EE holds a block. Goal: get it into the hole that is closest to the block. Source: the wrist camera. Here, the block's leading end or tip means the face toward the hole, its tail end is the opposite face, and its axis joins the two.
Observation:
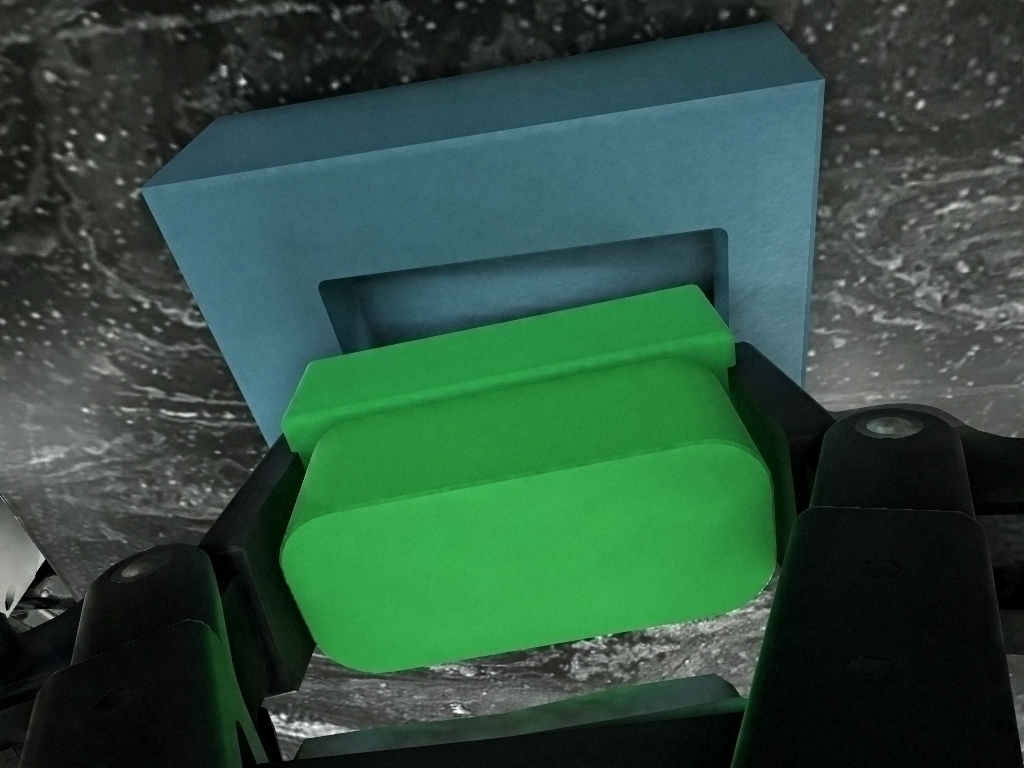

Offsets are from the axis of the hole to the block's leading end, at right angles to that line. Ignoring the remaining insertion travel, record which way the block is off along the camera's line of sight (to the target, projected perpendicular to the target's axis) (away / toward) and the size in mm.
Away, 5.0 mm

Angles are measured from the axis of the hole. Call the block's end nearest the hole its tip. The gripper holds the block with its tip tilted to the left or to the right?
The tip is tilted to the left.

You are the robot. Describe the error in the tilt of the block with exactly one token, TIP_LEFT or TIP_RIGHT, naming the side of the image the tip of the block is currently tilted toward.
TIP_LEFT

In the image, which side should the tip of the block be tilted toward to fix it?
Right

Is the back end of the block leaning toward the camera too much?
Yes

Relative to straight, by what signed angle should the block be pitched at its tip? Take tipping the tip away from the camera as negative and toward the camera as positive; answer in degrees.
+9°

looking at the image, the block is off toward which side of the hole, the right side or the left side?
the left side

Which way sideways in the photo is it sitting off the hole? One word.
left

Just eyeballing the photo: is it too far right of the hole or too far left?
It's too far left.
